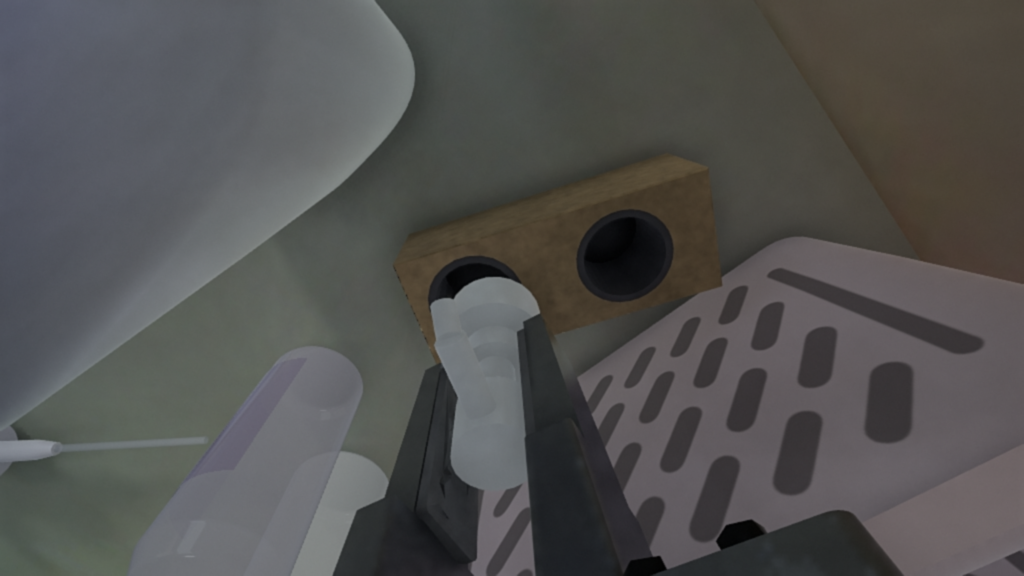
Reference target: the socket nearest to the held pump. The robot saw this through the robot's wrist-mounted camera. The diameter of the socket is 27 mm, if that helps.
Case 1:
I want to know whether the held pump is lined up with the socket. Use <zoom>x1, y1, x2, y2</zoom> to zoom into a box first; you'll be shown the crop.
<zoom>320, 120, 740, 540</zoom>
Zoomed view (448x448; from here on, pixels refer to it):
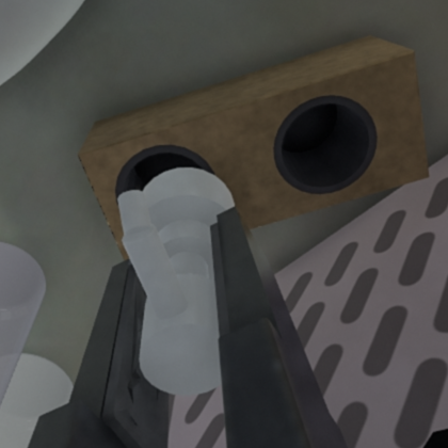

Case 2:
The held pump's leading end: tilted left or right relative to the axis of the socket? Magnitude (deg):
1 degree right

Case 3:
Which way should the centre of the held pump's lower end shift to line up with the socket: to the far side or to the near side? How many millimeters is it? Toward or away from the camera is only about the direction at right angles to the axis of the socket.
6.1 mm to the far side

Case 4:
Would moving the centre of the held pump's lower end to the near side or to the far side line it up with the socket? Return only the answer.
Far side

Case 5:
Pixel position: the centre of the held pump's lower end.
[186, 211]

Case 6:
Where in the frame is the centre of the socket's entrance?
[167, 194]

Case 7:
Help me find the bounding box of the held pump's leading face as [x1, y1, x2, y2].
[137, 166, 234, 253]

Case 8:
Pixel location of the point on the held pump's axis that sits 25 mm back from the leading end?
[185, 265]

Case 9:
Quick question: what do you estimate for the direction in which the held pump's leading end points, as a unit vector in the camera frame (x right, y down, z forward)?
[-0.03, -0.39, 0.92]

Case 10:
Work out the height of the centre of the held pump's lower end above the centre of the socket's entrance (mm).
23.2

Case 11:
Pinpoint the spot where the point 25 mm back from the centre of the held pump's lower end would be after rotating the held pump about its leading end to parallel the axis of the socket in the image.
[188, 266]

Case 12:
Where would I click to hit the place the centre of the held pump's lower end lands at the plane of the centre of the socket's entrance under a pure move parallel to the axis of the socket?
[184, 175]
